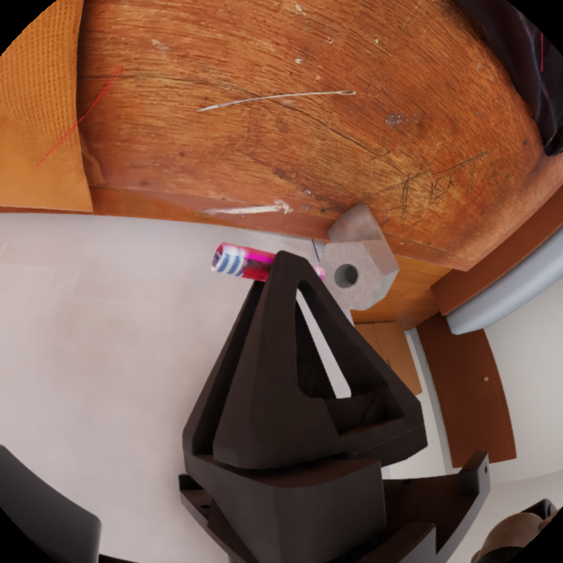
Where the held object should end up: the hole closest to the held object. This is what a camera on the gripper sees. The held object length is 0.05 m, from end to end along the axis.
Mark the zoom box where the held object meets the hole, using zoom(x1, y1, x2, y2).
zoom(220, 180, 410, 370)
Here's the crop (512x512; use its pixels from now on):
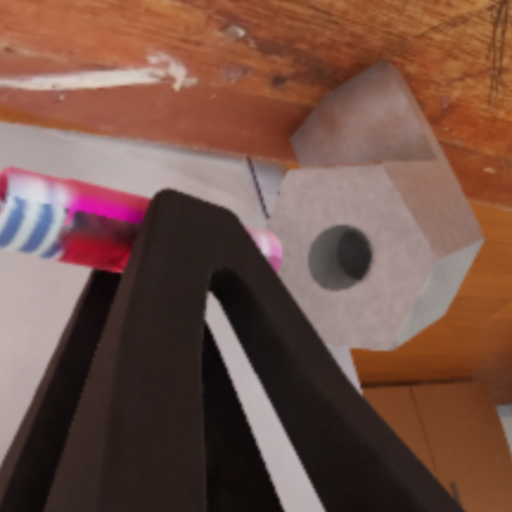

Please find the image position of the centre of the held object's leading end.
[259, 262]

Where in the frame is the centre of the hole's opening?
[338, 258]

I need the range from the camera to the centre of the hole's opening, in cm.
14.5 cm

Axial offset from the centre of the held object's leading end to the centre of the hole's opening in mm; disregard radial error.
29.8 mm

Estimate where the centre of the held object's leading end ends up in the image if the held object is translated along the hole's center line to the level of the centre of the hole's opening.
[335, 242]

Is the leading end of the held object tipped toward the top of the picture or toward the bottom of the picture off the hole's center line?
down

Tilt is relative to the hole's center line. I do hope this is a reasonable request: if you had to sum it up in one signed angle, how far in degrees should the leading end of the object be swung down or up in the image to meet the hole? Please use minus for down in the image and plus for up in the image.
+20°

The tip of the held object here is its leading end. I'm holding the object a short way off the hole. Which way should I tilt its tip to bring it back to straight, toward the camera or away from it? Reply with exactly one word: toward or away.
away

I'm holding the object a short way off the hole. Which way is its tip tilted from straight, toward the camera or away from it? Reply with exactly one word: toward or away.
toward

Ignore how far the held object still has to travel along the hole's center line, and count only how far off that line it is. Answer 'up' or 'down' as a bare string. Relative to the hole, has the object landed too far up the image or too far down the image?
up
